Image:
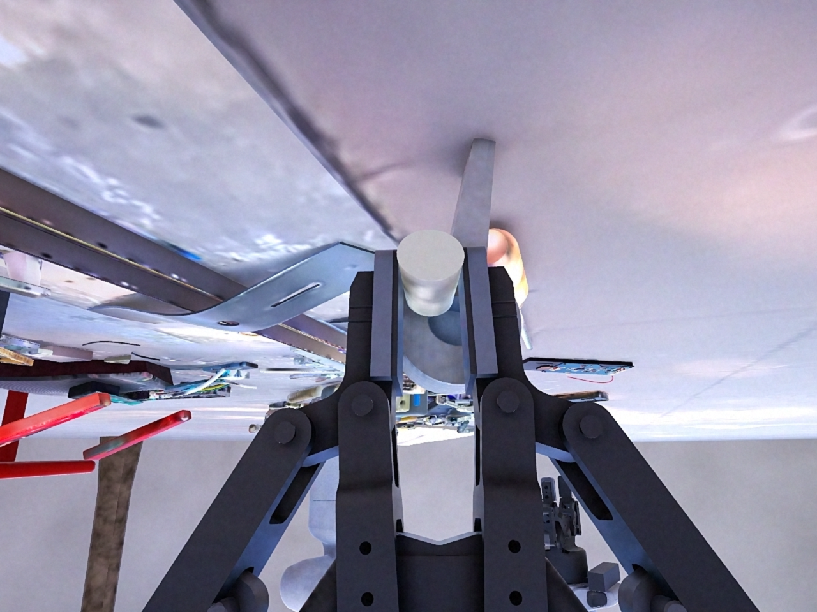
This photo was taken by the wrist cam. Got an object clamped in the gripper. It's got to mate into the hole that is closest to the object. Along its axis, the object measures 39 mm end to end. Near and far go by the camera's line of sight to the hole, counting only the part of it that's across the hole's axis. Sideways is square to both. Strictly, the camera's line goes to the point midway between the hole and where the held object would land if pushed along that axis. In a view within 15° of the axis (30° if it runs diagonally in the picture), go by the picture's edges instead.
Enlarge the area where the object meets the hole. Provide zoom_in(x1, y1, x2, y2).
zoom_in(310, 230, 500, 420)
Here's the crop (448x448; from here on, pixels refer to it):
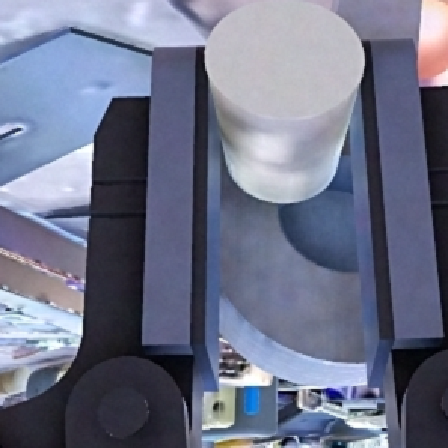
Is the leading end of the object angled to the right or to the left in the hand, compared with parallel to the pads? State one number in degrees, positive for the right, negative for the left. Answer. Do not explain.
-1.3
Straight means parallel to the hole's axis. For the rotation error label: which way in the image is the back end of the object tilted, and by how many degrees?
Left, 4.1°
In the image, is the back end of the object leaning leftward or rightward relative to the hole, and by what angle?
Leftward, 4.1°
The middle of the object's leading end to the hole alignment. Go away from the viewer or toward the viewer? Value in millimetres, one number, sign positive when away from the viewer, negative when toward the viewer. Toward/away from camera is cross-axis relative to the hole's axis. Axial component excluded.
-2.4
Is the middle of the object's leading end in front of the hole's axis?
No
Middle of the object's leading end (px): [281, 160]
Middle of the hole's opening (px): [349, 213]
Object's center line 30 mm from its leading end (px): [284, 86]
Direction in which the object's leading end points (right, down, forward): [0.03, 0.28, 0.96]
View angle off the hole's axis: 17.0 degrees
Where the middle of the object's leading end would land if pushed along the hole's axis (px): [279, 166]
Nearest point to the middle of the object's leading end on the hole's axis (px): [352, 208]
